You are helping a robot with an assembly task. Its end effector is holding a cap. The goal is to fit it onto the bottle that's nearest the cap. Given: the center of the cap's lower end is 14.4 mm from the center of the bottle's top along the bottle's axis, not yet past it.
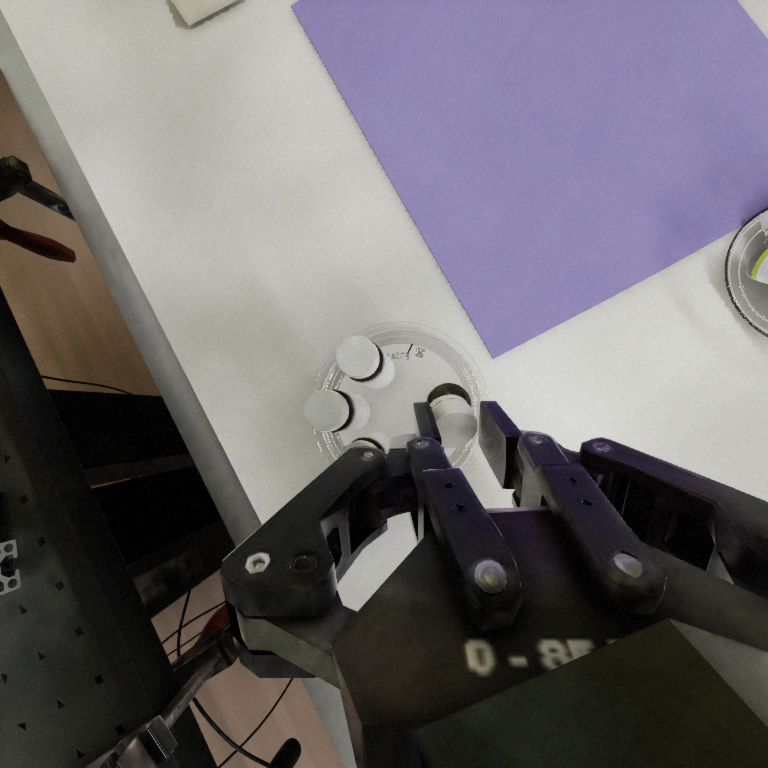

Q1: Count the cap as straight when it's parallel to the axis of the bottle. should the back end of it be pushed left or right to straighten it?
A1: left

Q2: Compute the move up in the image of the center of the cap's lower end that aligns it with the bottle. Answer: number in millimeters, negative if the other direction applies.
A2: 3.8

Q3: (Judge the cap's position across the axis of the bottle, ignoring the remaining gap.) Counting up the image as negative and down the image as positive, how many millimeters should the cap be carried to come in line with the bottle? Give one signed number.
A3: -3.8 mm

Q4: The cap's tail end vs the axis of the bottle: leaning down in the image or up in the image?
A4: down

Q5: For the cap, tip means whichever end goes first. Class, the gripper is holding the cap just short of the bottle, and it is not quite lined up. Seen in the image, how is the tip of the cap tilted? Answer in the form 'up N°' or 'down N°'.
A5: up 38°

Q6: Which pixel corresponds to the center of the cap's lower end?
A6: [446, 412]

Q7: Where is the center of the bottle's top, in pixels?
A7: [449, 404]

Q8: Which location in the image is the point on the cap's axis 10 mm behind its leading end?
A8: [452, 425]

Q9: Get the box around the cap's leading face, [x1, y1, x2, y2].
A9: [425, 394, 468, 428]

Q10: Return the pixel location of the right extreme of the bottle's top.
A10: [467, 404]

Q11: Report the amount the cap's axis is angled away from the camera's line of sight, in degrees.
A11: 41 degrees

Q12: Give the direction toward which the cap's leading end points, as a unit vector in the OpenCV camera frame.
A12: [-0.11, -0.56, 0.82]

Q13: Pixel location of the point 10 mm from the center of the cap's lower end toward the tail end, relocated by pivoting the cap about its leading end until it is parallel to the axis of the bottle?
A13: [447, 412]

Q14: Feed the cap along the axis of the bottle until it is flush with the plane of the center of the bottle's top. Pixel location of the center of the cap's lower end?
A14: [446, 412]
